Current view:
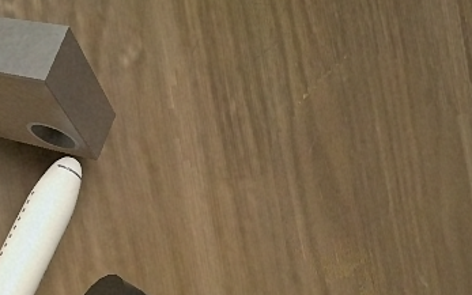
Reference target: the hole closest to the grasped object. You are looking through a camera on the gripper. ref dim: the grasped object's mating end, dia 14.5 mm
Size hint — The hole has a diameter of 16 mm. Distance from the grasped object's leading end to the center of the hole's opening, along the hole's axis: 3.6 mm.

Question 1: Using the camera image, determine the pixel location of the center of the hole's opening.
(52, 136)
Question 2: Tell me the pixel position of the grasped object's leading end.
(73, 158)
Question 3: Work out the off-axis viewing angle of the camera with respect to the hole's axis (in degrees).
72
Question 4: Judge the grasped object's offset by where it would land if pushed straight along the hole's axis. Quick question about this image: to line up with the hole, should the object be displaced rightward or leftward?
It should be displaced leftward.
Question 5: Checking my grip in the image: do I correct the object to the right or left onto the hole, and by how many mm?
Left, 9 mm
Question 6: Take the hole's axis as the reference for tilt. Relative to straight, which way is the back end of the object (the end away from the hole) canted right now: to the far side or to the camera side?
Camera side
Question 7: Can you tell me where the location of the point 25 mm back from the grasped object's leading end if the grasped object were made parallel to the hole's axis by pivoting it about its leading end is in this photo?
(45, 226)
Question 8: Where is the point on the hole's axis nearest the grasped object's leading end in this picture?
(48, 146)
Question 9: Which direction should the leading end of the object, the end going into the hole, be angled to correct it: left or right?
left
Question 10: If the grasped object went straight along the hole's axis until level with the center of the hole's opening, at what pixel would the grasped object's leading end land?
(77, 148)
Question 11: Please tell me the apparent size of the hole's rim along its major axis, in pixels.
48
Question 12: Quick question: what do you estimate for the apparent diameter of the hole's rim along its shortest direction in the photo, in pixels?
15
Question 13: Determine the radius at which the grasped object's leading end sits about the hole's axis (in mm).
9
